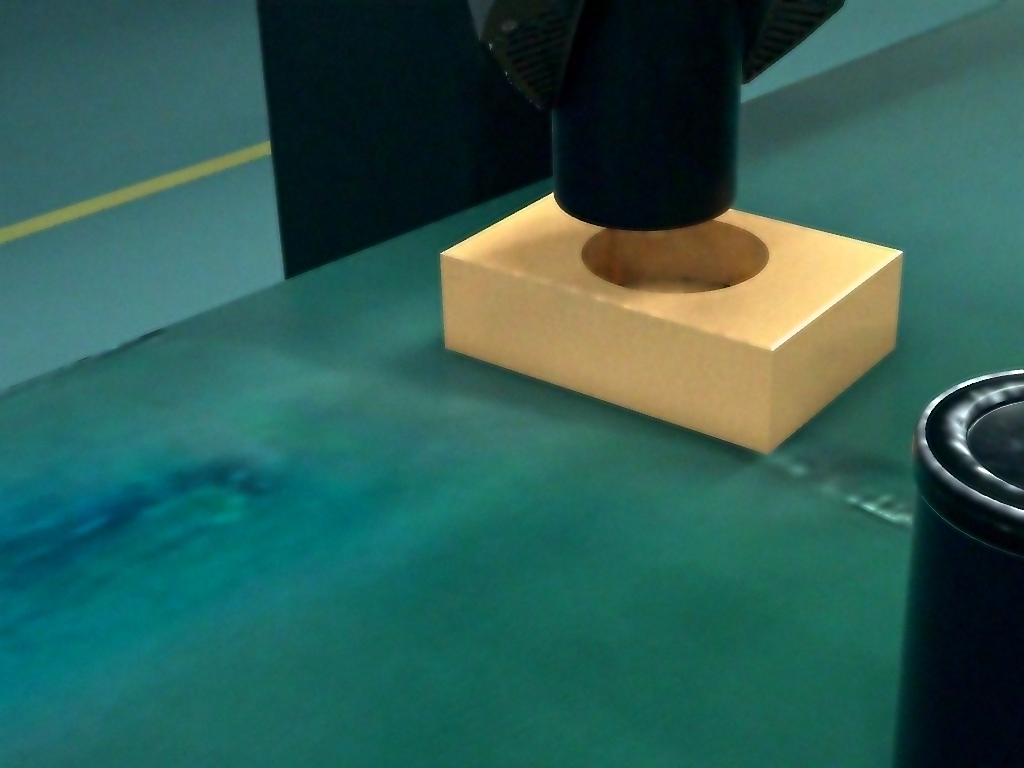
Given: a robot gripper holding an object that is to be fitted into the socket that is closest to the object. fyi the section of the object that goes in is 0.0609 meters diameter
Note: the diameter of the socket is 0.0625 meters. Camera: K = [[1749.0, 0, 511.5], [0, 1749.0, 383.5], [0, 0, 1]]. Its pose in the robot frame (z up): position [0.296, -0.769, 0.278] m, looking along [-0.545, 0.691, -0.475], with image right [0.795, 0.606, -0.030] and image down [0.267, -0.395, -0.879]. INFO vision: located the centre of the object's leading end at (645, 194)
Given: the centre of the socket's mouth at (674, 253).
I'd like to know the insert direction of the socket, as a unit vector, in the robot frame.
[0.00, 0.00, -1.00]
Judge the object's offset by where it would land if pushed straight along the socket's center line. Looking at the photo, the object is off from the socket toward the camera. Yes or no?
No
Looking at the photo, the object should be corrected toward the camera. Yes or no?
Yes
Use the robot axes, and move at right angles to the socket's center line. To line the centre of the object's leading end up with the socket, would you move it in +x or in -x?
+x
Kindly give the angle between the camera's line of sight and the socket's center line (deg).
66°
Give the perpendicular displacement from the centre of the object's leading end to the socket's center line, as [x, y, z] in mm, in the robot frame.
[11.0, 1.5, 0.0]
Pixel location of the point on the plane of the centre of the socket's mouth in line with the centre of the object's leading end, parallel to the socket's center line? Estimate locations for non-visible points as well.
(644, 247)
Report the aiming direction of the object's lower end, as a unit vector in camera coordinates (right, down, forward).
[0.03, 0.87, 0.48]
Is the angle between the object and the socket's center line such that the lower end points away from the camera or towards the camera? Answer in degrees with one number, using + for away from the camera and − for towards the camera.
1
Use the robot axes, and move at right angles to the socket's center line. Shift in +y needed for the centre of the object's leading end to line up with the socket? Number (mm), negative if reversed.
1.5
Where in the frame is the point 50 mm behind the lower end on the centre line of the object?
(646, 48)
